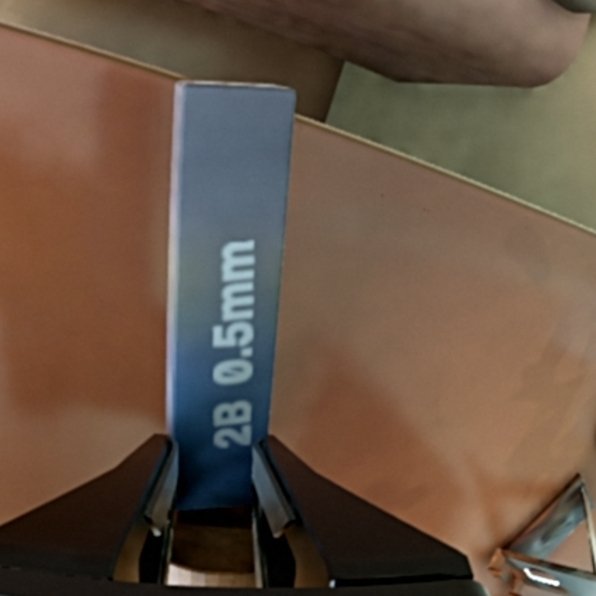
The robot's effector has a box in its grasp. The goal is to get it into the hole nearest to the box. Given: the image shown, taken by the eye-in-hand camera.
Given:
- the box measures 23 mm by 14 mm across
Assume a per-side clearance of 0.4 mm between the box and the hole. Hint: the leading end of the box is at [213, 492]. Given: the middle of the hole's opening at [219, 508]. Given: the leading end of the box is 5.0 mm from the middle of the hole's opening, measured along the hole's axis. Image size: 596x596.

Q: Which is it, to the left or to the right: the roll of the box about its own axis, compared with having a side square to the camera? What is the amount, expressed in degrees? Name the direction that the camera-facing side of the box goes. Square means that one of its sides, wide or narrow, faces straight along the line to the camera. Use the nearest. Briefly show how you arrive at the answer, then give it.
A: Across its leading end, its midline runs from [168, 495] to [256, 488]
Square to the camera, that would run from [168, 489] to [257, 494]
So it's rolled about 11° to the right
Answer: right, 11°
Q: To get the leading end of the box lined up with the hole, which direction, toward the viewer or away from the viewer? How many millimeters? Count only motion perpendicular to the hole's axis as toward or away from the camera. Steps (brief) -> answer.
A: Leading end at [213, 492], hole at [219, 508]
Gap along the axis ≈ 5.0 mm
Pushed straight in, it lands at [212, 506]
Its miss has a component of 1.4 px away from the viewer
Scale that way ≈ 2.34 px/mm
Offset = 1.4 / 2.34 = 0.6 mm
Answer: toward, 0.6 mm
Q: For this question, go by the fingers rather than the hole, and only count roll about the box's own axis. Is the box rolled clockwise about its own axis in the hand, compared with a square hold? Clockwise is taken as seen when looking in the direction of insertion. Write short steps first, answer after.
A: Across its leading end, its midline runs from [168, 495] to [256, 488]
Square in the fingers, that would run from [168, 490] to [257, 493]
So it's rolled about 11° anticlockwise
Answer: no
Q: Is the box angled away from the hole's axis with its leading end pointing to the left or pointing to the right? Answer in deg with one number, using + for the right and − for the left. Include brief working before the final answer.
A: Leading end at [213, 492]
50 mm back along its center line: [221, 318]
If it were straight, that would be at [224, 317]
The difference has a component of 3.0 px to the left
At about 4.42 px/mm, that's 3.0 / 4.42 = 0.7 mm
Its back end leans asin(0.7 / 50) = 1° that way, so its leading end points to the right
Answer: 1
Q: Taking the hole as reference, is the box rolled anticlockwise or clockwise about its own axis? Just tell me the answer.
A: anticlockwise
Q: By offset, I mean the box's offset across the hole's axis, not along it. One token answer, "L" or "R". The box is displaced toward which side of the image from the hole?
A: L
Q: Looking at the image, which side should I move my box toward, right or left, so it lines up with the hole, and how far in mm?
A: Right, 1.9 mm
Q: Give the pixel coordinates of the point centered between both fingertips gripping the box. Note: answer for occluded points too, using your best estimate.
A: [216, 463]
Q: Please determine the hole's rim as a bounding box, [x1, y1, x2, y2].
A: [170, 487, 264, 530]
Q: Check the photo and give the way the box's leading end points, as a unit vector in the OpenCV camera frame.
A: [-0.06, 0.96, 0.27]
